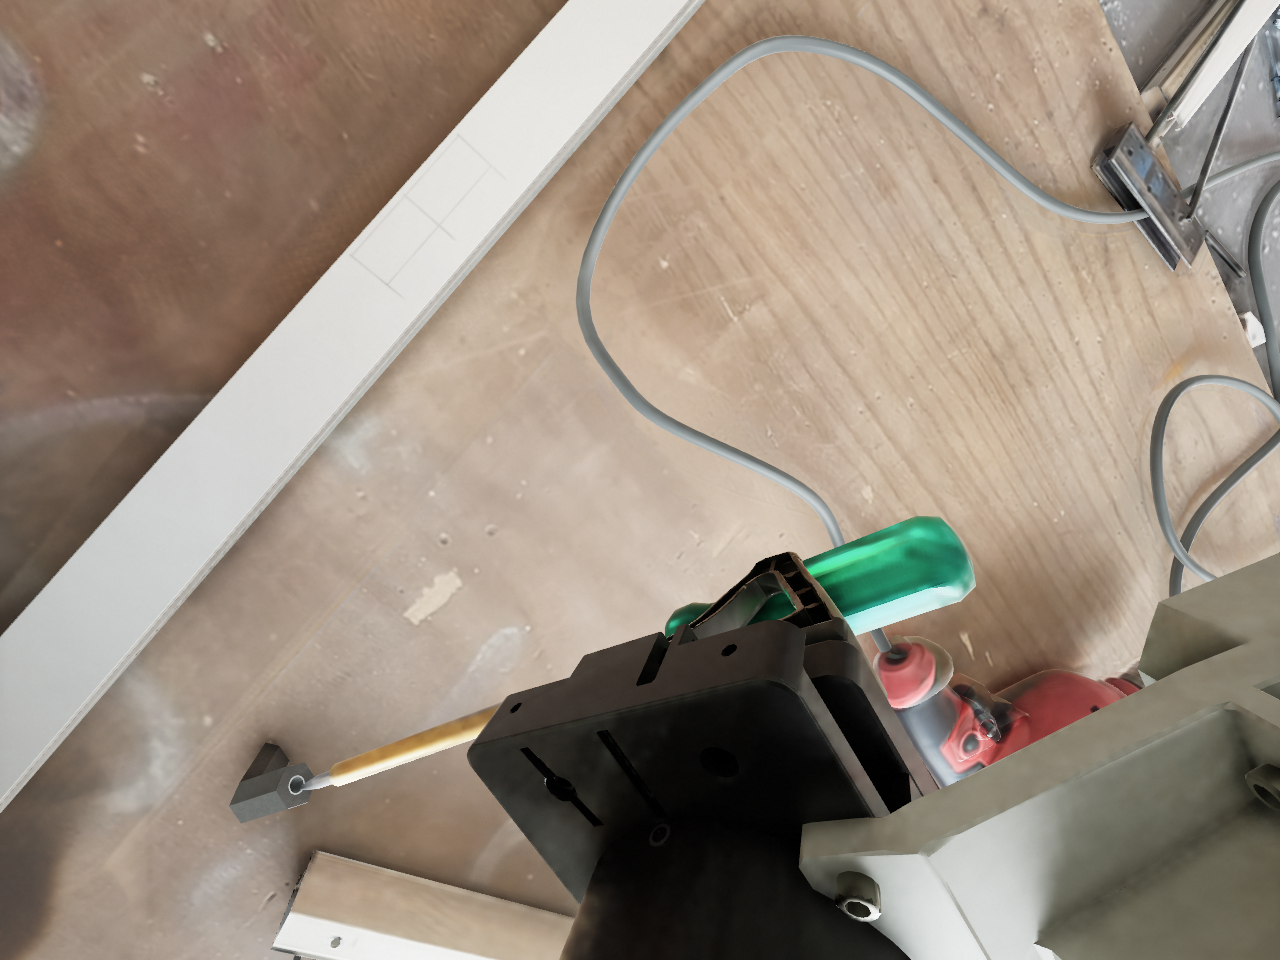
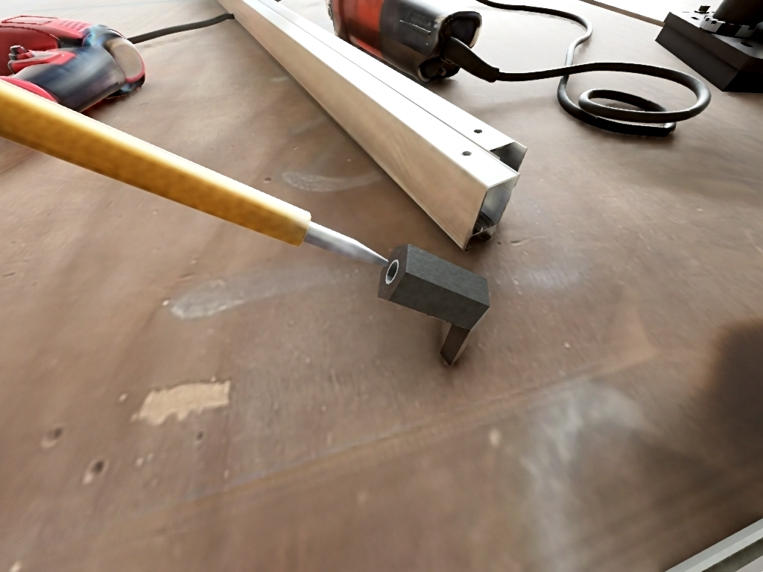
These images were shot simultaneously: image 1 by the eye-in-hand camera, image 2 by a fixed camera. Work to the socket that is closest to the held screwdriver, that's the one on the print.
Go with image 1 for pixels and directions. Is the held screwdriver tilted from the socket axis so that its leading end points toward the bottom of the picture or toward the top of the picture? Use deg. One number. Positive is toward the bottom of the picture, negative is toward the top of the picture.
1
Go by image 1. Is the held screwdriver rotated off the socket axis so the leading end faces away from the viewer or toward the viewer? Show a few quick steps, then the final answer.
If it were straight, the held screwdriver would be seen about 38° from end-on
It's seen about 33° from end-on
Its rear end leans 38 - 33 = 5° toward the viewer, so its leading end points away from the viewer
Answer: Away
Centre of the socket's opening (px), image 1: [296, 784]
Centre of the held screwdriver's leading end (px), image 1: [301, 787]
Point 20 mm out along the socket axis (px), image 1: [328, 774]
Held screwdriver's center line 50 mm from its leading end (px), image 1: [375, 761]
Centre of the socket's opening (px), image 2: [391, 271]
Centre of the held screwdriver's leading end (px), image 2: [386, 263]
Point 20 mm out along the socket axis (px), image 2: [330, 247]
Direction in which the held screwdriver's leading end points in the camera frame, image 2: [0.86, 0.31, 0.41]
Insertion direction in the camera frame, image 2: [0.88, 0.33, 0.34]
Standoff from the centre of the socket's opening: 2.3 mm
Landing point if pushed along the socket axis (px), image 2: [393, 266]
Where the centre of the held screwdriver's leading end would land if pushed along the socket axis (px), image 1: [298, 788]
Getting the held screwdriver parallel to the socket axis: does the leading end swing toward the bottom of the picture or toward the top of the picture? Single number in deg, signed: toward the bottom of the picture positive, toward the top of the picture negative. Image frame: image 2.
1
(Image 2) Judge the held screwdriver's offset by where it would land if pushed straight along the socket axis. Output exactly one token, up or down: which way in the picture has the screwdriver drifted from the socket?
up
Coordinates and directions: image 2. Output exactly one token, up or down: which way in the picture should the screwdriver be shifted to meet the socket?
down
